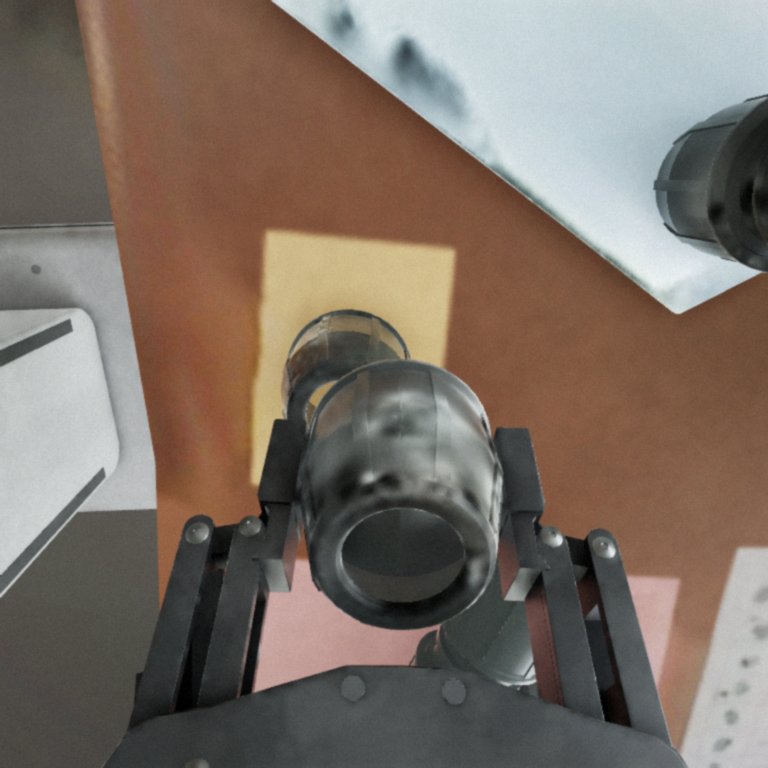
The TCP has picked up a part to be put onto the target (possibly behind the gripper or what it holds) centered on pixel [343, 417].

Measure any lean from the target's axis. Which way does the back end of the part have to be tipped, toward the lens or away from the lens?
Toward the lens
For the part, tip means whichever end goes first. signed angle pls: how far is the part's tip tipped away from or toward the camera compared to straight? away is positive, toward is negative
-3.0°
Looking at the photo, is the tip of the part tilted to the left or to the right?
To the right.
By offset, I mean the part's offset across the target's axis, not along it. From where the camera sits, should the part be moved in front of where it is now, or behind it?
behind
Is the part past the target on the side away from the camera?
No
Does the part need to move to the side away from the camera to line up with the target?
Yes
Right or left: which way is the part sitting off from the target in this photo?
right
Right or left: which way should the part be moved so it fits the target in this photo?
left
